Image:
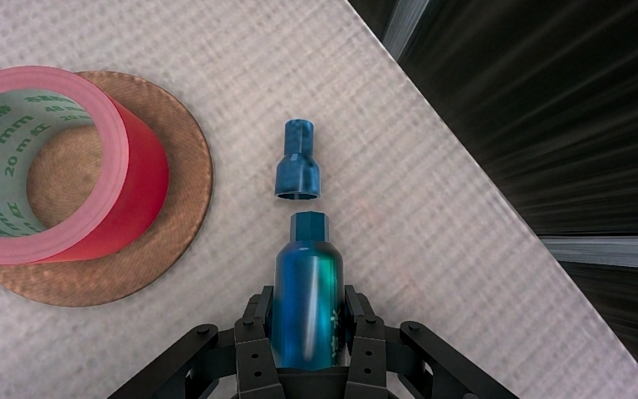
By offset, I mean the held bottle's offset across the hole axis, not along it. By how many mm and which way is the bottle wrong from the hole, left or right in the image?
7.7 mm right
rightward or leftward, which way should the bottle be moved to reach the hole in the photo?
leftward
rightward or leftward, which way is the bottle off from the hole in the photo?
rightward
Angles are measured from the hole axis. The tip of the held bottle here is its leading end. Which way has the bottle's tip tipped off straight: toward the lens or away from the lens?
Away from the lens, by 12°.
